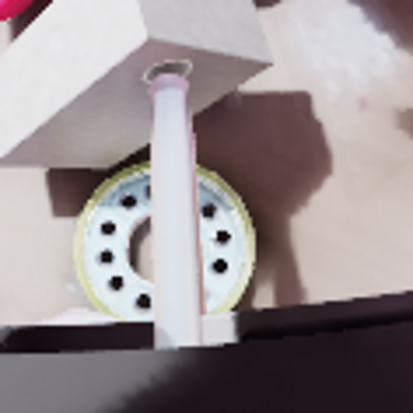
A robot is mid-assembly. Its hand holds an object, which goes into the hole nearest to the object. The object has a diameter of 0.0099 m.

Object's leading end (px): [169, 88]
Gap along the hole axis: 2.7 mm
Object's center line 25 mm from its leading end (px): [173, 159]
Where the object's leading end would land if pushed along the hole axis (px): [166, 79]
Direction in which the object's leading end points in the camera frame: [0.02, -0.71, 0.70]
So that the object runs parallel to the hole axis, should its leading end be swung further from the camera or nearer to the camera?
Nearer
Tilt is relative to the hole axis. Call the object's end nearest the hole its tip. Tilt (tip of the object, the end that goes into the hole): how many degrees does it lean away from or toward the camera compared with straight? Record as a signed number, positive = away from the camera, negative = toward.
28°
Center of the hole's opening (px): [167, 72]
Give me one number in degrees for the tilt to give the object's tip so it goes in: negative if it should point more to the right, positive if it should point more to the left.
+8°
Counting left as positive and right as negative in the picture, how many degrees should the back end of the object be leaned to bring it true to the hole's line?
-8°
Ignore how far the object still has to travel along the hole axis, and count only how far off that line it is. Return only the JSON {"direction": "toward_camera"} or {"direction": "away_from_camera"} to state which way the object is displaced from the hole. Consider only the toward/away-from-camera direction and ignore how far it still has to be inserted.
{"direction": "away_from_camera"}
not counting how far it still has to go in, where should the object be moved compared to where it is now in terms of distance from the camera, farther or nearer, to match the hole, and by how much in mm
nearer, 3.8 mm
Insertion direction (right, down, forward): [-0.23, -0.92, 0.32]
